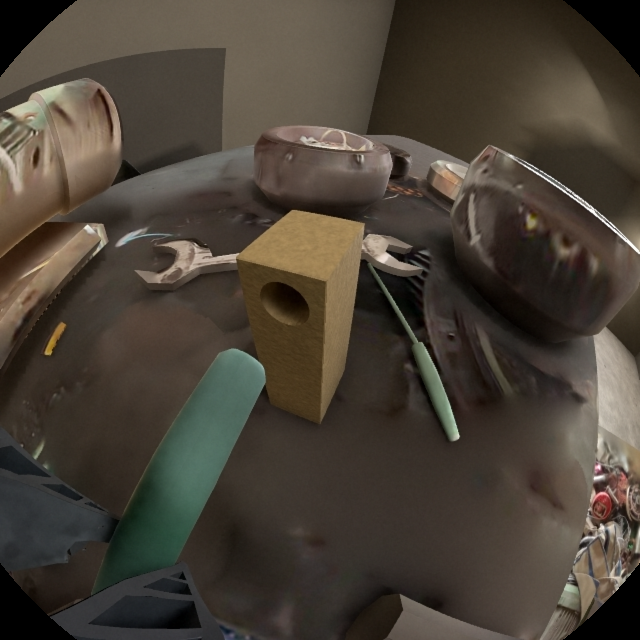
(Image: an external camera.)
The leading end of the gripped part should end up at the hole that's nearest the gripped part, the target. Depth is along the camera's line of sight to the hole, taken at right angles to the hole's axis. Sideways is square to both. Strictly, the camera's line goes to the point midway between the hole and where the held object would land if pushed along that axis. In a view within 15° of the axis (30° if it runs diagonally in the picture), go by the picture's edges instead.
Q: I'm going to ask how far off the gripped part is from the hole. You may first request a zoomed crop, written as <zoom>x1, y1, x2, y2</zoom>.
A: <zoom>40, 180, 420, 560</zoom>
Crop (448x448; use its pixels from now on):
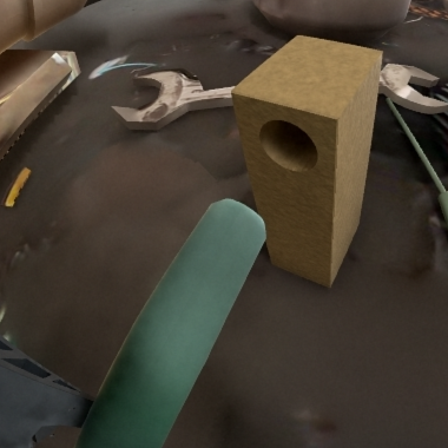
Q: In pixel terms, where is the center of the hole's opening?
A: (287, 147)
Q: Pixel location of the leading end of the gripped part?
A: (245, 209)
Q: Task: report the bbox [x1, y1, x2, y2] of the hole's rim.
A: [259, 119, 317, 171]
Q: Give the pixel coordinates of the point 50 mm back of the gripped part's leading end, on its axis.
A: (135, 407)
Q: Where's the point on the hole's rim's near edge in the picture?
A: (301, 128)
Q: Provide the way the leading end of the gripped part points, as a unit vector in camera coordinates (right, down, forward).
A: [0.39, -0.76, 0.52]
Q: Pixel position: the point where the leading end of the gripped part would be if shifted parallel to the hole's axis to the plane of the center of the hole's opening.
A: (288, 149)
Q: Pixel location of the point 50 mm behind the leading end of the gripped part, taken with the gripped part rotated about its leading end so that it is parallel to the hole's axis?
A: (115, 407)
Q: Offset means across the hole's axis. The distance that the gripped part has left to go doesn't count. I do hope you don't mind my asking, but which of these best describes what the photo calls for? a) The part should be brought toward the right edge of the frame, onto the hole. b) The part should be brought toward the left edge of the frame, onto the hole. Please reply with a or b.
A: b
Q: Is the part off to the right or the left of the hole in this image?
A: The right
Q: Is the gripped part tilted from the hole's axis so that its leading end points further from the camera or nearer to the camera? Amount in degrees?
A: nearer, 8°
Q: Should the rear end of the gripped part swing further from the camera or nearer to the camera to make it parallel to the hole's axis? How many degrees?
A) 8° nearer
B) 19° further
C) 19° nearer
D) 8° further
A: A
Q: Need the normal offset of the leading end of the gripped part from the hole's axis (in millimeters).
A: 1 mm
